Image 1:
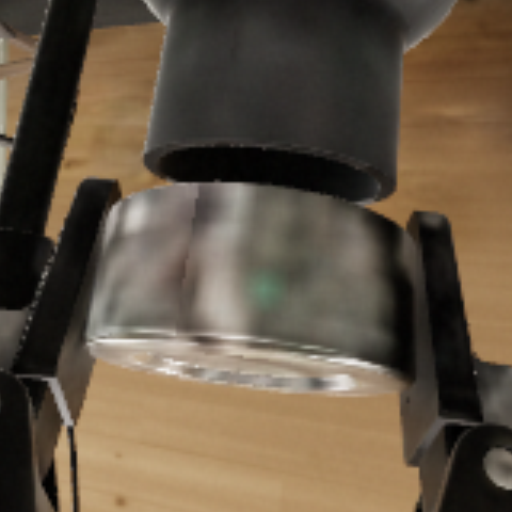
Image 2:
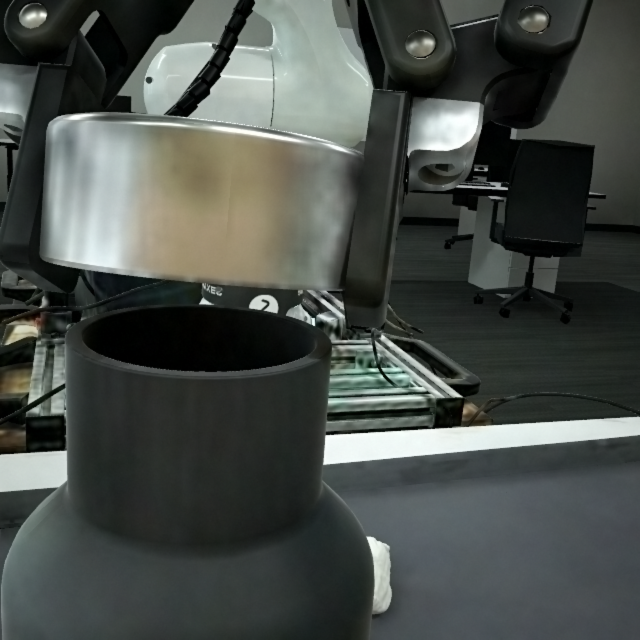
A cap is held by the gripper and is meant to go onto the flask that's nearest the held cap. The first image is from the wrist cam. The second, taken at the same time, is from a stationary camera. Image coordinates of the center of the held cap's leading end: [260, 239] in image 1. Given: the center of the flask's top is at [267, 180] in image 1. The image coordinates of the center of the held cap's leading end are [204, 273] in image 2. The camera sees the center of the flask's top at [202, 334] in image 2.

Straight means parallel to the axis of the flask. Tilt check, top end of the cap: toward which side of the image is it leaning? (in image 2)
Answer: Right
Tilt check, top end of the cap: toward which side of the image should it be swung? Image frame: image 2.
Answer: Left
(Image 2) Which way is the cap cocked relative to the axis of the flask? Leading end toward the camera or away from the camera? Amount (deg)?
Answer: toward, 8°
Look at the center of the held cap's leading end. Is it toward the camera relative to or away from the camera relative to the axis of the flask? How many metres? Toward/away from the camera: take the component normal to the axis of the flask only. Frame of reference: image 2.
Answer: 0.000 m
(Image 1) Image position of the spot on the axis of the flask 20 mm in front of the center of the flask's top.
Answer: [255, 287]
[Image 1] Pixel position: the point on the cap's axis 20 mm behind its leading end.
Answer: [248, 352]
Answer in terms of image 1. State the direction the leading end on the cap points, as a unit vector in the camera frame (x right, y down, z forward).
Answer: [0.10, -0.89, 0.45]
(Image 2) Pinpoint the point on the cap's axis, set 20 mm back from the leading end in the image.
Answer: [213, 161]
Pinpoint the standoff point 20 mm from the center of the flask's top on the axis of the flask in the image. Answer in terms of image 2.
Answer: [205, 226]
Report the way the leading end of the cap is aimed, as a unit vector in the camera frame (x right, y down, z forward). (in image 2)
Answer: [-0.10, 0.99, 0.10]
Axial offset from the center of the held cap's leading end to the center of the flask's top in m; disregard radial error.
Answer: 0.011 m
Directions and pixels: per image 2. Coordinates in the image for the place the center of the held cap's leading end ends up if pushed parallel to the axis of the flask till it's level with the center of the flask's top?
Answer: [202, 333]
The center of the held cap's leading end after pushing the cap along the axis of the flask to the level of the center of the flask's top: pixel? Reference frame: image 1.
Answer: [267, 180]
